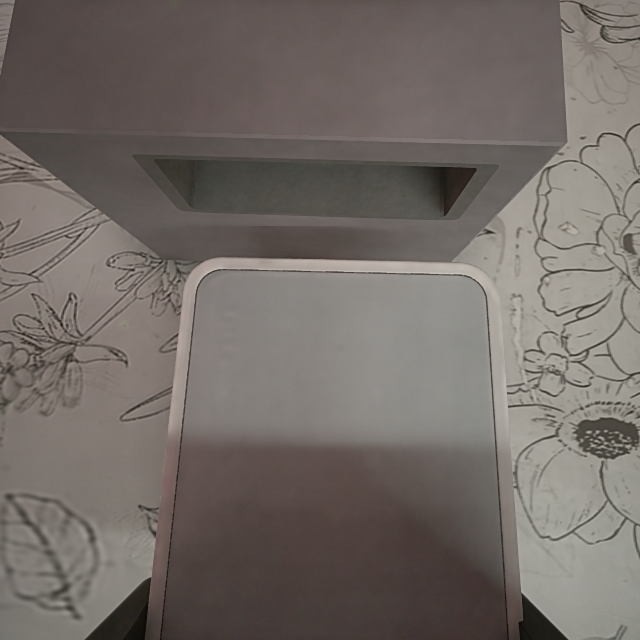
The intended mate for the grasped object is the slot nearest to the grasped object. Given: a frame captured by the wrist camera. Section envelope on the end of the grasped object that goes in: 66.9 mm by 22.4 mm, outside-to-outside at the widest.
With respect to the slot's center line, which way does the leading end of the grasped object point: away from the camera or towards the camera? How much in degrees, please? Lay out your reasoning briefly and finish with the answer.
Leading end at [339, 275]
50 mm back along its center line: [334, 499]
If it were straight, that would be at [330, 495]
The difference has a component of 4.5 px towards the camera
At about 1.24 px/mm, that's 4.5 / 1.24 = 3.6 mm
Its tail end leans asin(3.6 / 50) = 4° that way, so its leading end points away from the camera
So: away, 4°

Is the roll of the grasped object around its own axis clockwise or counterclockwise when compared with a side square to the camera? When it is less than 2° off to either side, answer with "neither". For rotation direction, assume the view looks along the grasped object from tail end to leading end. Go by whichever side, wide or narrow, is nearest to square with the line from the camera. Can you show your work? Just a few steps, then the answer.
Across its leading end, its midline runs from [214, 272] to [466, 278]
Square to the camera, that would run from [215, 273] to [467, 277]
So it's rolled about 1° clockwise
So: neither

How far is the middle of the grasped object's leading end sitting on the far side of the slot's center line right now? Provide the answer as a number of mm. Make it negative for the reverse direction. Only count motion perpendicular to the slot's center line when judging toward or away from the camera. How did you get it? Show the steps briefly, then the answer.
Leading end at [339, 275], slot at [315, 191]
Gap along the axis ≈ 21.4 mm
Pushed straight in, it lands at [342, 192]
Its miss has a component of 0.6 px towards the camera
Scale that way ≈ 1.89 px/mm
Offset = 0.6 / 1.89 = 0.3 mm
So: -0.3

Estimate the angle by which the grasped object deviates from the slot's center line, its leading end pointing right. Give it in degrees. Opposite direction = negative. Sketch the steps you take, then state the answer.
Leading end at [339, 275]
50 mm back along its center line: [334, 499]
If it were straight, that would be at [330, 495]
The difference has a component of 3.6 px right
At about 4.63 px/mm, that's 3.6 / 4.63 = 0.8 mm
Its tail end leans asin(0.8 / 50) = 1° that way, so its leading end points left
So: -1

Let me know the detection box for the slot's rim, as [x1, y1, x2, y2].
[152, 158, 478, 218]
